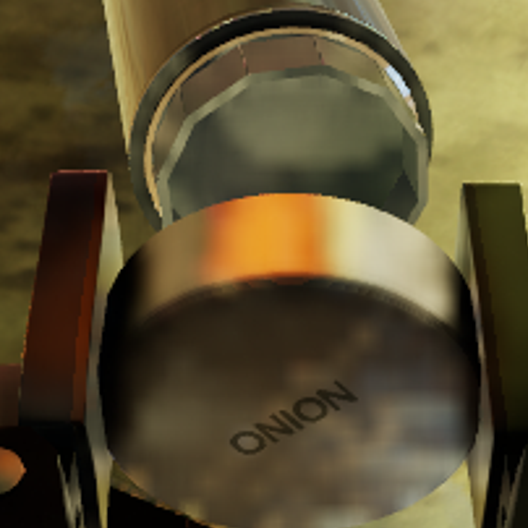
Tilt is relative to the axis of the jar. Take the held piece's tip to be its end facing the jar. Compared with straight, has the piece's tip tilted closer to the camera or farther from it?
Closer to the camera.
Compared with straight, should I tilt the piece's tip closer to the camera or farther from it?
Farther from the camera.
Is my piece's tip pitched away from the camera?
No.
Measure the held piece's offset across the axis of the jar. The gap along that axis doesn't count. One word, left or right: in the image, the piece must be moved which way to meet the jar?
right
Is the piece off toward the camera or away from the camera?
toward the camera
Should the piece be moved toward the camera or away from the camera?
away from the camera
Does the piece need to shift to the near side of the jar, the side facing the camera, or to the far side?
far
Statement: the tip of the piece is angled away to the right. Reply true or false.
true
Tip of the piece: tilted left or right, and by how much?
Right by 11°
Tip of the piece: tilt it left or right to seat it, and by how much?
Left by 11°
